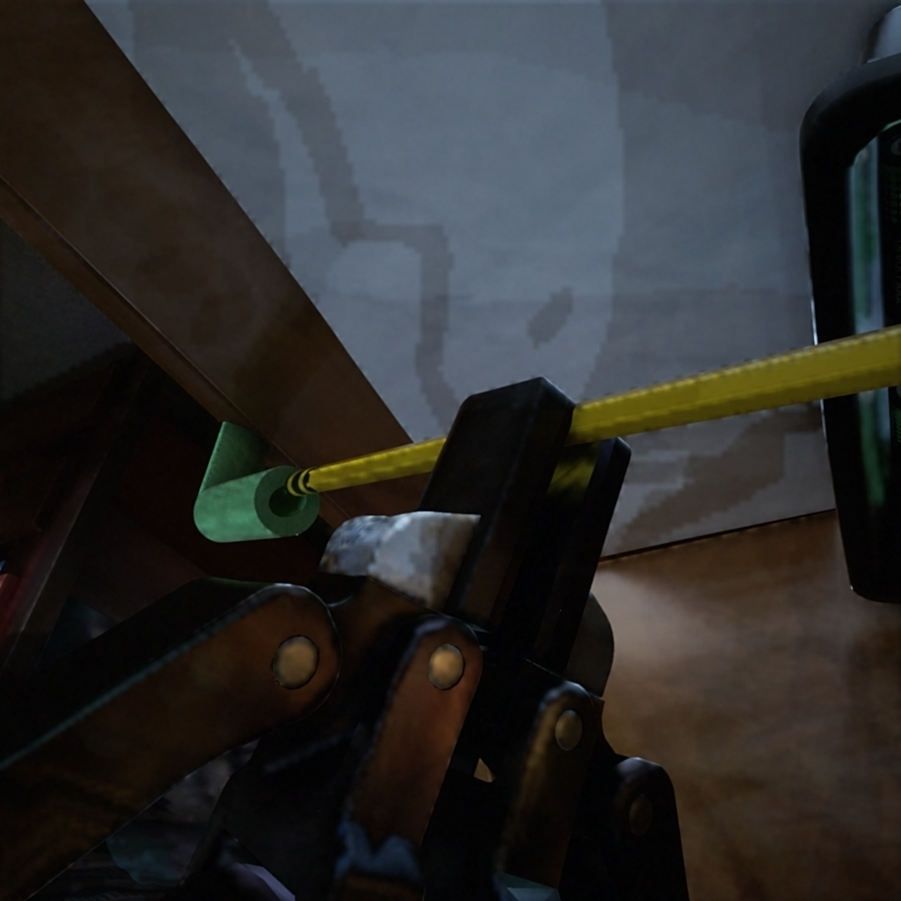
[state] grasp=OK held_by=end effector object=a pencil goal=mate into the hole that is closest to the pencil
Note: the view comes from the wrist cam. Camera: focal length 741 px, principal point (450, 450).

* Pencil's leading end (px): (297, 484)
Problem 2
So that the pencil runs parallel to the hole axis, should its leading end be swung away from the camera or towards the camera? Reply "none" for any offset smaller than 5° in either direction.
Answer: none
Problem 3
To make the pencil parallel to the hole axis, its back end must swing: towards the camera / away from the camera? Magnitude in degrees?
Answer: Towards, 1°
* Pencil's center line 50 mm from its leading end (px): (402, 462)
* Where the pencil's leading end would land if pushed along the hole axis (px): (285, 487)
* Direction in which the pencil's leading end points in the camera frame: [-0.59, 0.13, 0.79]
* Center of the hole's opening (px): (287, 500)
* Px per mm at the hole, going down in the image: 3.8
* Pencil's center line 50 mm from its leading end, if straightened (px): (397, 462)
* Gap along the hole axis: 7.6 mm
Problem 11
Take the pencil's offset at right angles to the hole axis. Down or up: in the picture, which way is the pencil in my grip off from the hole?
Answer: up
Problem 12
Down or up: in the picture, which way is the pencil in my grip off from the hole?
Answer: up
